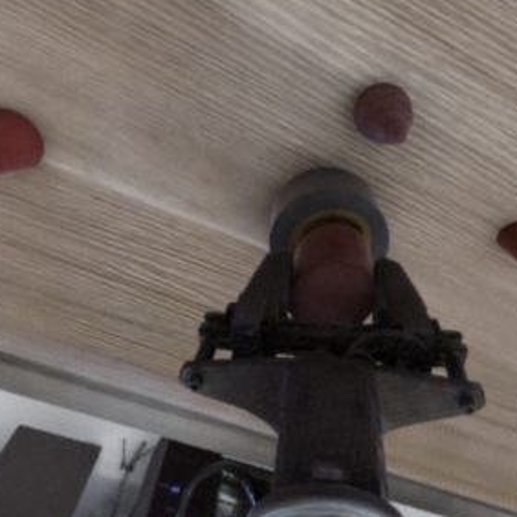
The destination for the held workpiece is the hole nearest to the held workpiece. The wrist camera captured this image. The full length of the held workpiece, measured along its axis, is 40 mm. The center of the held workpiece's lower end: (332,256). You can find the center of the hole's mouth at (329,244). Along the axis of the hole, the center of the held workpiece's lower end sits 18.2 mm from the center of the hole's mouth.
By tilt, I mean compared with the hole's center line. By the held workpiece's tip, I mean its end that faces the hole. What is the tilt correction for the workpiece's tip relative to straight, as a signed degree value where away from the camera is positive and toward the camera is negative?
-8°
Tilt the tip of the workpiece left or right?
Left
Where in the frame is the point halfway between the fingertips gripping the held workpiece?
(332,271)
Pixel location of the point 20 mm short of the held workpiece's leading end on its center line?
(332,275)
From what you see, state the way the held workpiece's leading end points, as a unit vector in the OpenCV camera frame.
[0.05, -0.31, 0.95]
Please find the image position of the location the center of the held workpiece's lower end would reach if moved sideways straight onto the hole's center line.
(331,263)
